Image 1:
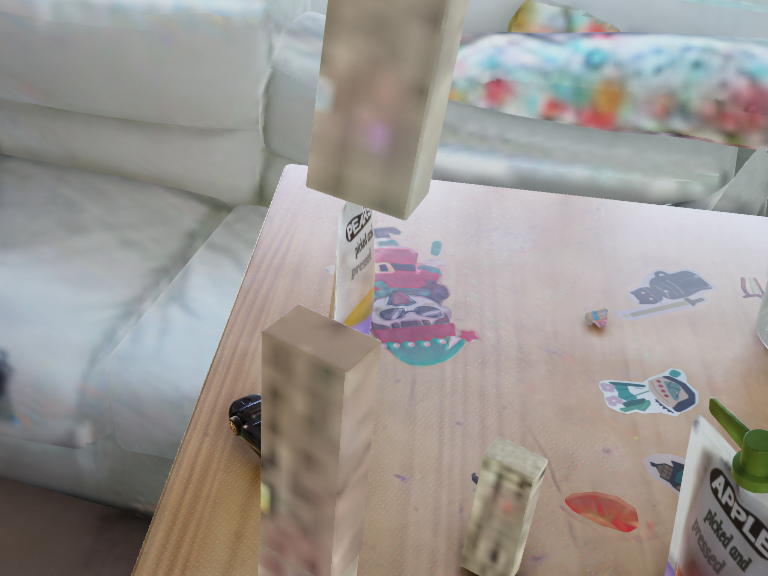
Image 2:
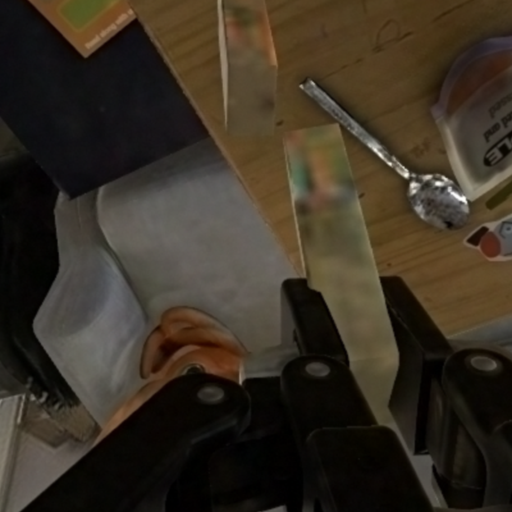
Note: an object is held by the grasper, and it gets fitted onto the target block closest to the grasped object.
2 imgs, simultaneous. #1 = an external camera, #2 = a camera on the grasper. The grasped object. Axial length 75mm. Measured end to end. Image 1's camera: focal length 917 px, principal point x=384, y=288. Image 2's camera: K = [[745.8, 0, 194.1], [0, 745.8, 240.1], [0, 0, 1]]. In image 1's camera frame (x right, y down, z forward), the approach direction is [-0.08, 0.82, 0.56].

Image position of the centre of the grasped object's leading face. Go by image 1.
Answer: x=367, y=191
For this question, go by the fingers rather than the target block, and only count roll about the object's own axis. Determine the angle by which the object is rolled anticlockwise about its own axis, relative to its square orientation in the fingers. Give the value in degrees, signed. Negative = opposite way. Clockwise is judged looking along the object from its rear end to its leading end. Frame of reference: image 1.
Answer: 11
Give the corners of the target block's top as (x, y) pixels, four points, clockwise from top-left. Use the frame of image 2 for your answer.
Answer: x=227, y=65, x=278, y=64, x=273, y=136, x=226, y=137
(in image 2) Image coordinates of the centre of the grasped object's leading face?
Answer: x=314, y=162
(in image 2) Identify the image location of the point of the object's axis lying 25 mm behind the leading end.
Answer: x=327, y=225
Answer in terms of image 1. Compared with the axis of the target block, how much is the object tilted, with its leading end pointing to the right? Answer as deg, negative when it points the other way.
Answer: -4
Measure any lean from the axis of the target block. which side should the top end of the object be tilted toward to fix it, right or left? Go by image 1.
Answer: left
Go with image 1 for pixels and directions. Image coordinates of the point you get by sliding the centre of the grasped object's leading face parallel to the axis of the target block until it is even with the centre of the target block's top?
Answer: x=358, y=306
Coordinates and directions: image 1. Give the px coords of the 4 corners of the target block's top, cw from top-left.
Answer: x=259, y=330, x=298, y=301, x=383, y=340, x=347, y=373
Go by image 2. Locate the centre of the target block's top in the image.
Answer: x=251, y=102
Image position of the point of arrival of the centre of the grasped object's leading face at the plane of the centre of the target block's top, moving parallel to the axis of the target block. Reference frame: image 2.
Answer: x=300, y=102
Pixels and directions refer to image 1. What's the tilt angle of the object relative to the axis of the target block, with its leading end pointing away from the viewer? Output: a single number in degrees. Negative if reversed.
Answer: 1
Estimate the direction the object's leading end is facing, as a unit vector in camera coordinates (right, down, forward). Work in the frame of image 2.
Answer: [-0.02, -0.70, 0.71]
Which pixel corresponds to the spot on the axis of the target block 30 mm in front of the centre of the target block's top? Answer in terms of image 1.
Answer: x=327, y=226
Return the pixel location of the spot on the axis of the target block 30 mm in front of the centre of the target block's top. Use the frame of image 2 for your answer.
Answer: x=258, y=157
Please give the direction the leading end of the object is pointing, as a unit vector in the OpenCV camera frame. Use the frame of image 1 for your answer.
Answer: [-0.15, 0.81, 0.57]
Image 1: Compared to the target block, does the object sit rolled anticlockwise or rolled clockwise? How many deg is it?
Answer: 10 deg anticlockwise
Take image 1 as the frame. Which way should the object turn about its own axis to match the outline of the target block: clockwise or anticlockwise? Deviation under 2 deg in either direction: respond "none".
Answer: Clockwise
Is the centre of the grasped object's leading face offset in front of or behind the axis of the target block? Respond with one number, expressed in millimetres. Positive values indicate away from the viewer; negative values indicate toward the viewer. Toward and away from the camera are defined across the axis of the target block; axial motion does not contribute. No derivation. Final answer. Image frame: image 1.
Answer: 13
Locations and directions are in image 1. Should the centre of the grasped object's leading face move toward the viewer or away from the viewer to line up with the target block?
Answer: Toward
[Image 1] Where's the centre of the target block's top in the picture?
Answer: x=321, y=335
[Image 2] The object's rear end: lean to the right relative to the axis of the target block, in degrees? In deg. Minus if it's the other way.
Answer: 0
